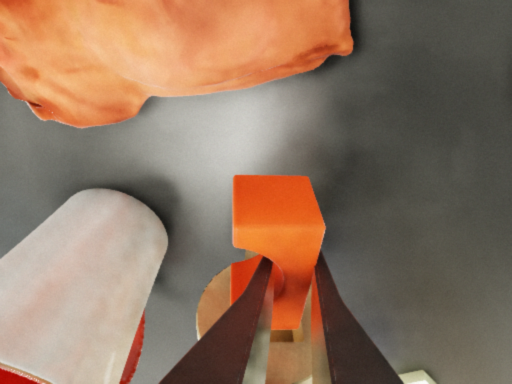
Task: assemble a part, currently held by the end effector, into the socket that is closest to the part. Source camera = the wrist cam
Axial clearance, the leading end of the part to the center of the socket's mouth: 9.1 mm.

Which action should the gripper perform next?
Shift the part 3.0 mm right and 1.1 mm farther from the camera. Then slide it straight in.
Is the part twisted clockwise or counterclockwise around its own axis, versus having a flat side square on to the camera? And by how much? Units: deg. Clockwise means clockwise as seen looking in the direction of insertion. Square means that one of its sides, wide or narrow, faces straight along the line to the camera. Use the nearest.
11° counterclockwise
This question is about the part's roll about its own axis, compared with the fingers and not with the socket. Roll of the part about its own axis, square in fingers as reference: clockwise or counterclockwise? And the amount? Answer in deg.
11° counterclockwise
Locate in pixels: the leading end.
(262, 300)
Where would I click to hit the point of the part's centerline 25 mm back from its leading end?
(267, 264)
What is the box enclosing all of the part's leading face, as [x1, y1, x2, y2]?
[230, 274, 299, 332]
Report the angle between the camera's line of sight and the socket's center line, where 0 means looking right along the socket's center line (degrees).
33
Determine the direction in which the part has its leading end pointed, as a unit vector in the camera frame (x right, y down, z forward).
[-0.06, 0.80, 0.60]
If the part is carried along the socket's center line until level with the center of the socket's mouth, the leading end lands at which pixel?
(261, 312)
